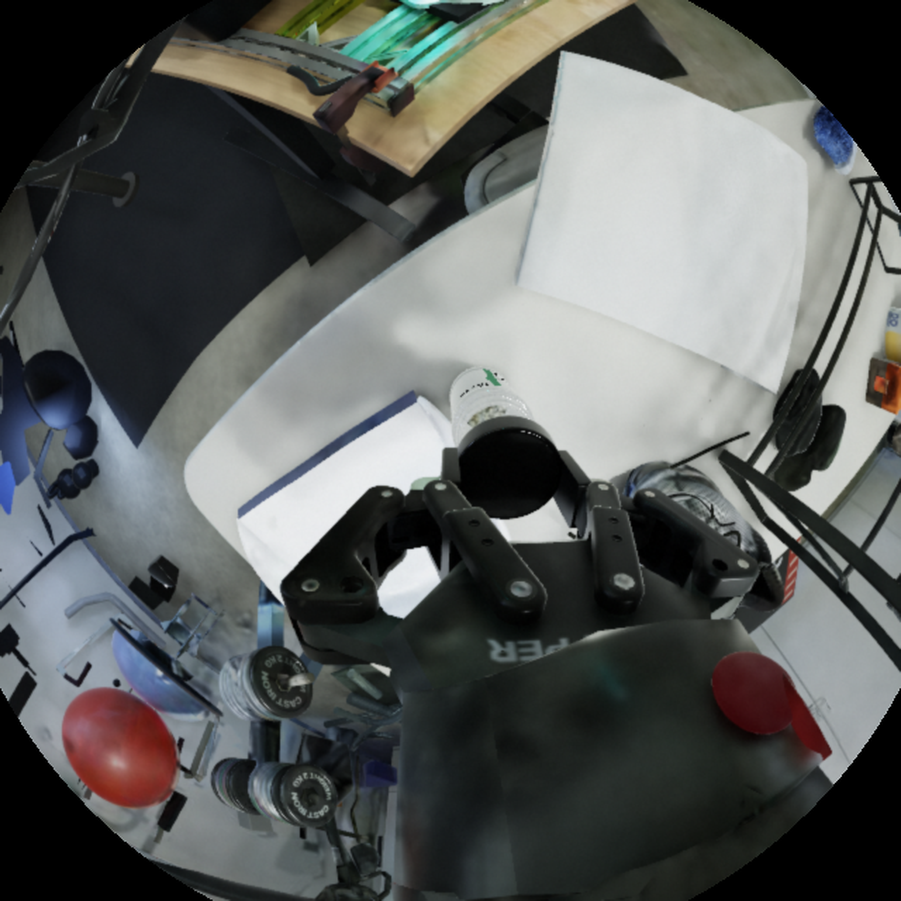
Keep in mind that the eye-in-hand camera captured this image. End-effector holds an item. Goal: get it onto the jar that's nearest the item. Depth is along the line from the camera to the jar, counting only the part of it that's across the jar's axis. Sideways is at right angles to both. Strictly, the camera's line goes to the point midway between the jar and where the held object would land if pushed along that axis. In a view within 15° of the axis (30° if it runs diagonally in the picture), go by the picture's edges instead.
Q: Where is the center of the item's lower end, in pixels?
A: (506, 463)
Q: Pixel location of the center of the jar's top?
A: (497, 439)
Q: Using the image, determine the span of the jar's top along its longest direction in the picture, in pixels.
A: 81 px
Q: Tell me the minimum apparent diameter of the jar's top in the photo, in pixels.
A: 75 px
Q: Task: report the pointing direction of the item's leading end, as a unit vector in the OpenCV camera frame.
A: [0.02, -0.49, 0.87]
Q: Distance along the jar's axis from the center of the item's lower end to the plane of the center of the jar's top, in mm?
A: 20.9 mm
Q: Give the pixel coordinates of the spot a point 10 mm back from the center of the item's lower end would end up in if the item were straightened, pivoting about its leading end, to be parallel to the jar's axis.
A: (509, 472)
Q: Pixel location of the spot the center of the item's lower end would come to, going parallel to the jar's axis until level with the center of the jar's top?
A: (499, 447)
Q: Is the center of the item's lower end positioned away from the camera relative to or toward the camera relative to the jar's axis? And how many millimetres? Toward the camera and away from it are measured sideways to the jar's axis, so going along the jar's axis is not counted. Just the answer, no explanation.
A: away, 4.5 mm
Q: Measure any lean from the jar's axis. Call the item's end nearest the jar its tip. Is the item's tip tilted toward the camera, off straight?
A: Yes.
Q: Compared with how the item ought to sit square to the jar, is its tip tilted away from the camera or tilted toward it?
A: Toward it
